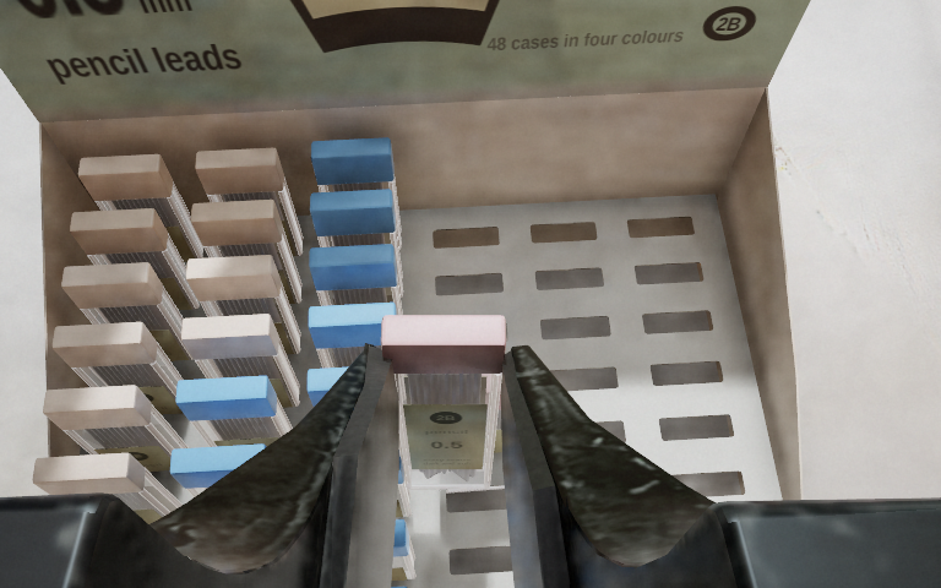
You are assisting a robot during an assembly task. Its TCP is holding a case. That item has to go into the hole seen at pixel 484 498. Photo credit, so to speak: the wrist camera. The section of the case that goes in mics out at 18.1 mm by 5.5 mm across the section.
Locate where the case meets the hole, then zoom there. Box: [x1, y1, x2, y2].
[310, 340, 540, 570]
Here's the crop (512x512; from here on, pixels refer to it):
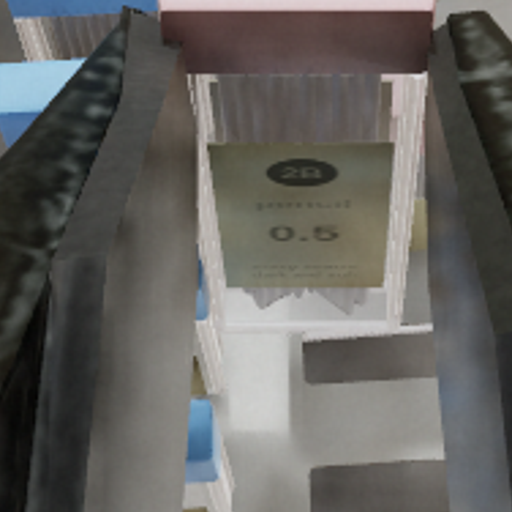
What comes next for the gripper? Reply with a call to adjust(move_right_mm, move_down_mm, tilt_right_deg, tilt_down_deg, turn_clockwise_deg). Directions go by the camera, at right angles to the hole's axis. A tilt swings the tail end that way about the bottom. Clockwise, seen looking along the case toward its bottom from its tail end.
adjust(8.1, -0.4, -1, 1, -3)
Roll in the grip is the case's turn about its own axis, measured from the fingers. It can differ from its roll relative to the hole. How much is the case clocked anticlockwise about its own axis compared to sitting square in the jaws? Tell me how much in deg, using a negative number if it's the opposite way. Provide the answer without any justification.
-1
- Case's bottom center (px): (306, 306)
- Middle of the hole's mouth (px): (386, 352)
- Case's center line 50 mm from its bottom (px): (300, 109)
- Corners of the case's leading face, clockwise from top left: (213, 279), (399, 279), (400, 334), (212, 334)
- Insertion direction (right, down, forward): [0.00, 0.45, 0.89]
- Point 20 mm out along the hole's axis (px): (389, 298)
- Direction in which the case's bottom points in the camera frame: [-0.01, 0.47, 0.88]
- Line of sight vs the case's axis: 17°
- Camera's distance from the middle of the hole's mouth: 22.5 cm
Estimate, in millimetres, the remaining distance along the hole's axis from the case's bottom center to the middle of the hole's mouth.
Unclear when looking along the axis: probably 7 to 30 mm. A side view would help.
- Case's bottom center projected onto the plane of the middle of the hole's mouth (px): (309, 356)
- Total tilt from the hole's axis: 1°
